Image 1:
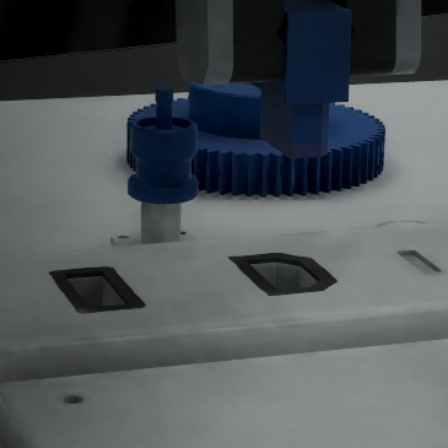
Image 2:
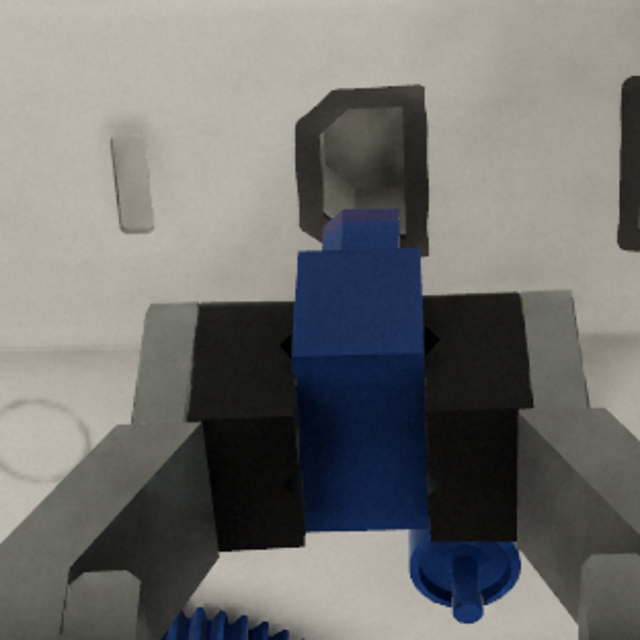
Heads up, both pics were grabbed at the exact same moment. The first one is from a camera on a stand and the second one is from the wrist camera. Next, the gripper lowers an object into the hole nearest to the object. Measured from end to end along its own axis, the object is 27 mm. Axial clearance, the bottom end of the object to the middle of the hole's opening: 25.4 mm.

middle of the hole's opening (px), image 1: (285, 272)
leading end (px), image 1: (295, 146)
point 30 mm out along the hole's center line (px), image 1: (290, 118)
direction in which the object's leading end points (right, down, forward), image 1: [-0.03, 0.96, 0.29]
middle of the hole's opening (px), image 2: (362, 175)
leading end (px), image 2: (363, 275)
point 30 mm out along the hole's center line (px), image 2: (362, 328)
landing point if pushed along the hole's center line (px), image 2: (363, 150)
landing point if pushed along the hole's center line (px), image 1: (291, 278)

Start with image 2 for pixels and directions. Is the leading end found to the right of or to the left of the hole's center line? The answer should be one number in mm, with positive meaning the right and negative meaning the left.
0.1

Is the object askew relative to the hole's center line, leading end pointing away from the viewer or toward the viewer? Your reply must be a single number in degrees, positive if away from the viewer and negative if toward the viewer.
-1

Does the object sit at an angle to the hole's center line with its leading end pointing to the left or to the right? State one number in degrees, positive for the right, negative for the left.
0

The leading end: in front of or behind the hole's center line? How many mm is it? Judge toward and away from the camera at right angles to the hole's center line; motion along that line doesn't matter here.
in front, 3.5 mm

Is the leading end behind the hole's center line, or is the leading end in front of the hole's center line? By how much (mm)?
in front, 3.5 mm

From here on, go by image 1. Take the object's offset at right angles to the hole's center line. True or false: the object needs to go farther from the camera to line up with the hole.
True

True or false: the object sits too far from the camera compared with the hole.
False
